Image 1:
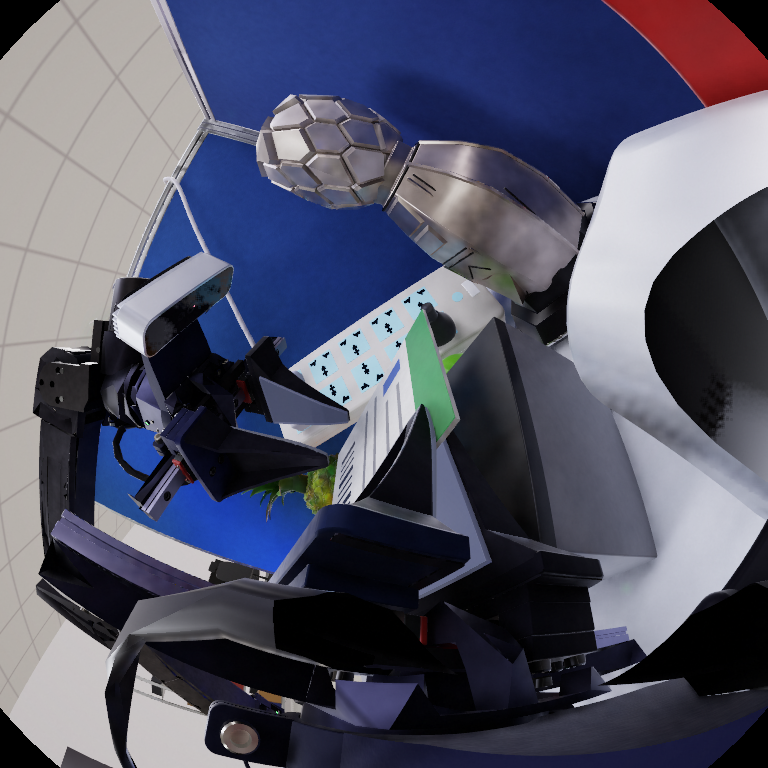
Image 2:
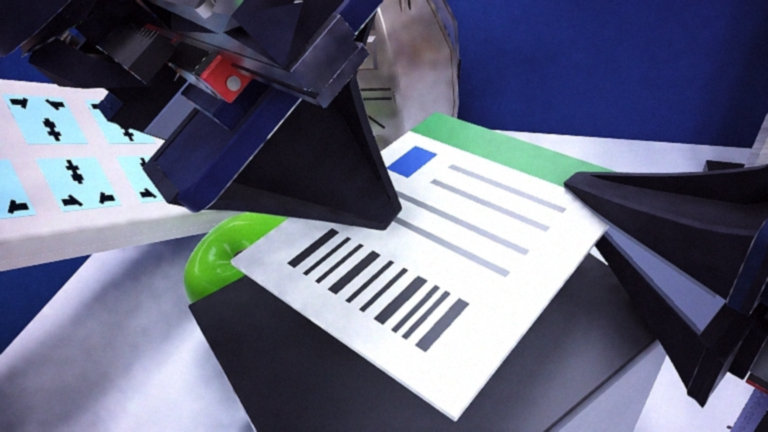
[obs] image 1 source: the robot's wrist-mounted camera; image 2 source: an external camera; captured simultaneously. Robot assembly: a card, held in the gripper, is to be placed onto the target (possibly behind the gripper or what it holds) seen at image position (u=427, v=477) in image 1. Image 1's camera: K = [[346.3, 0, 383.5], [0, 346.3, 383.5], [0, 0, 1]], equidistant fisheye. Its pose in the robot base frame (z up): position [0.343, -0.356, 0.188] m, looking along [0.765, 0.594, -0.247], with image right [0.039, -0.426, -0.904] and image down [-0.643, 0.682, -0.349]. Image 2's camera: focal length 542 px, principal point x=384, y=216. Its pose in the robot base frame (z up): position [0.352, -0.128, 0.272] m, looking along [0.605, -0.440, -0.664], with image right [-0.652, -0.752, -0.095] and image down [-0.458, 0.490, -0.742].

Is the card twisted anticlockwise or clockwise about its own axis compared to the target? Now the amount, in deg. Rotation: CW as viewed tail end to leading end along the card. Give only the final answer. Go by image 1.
anticlockwise, 14 degrees

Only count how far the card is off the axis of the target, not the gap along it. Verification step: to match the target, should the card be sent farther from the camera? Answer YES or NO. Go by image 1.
YES

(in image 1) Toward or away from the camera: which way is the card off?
Toward the camera
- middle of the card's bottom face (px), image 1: x=377, y=445
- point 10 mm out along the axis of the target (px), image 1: x=412, y=472
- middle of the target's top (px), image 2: x=420, y=309
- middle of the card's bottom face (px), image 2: x=442, y=223
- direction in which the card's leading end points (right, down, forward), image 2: [0.09, 0.76, 0.65]
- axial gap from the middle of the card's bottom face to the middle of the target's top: 37.7 mm
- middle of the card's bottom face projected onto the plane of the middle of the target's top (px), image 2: x=444, y=291
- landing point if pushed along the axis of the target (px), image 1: x=440, y=465
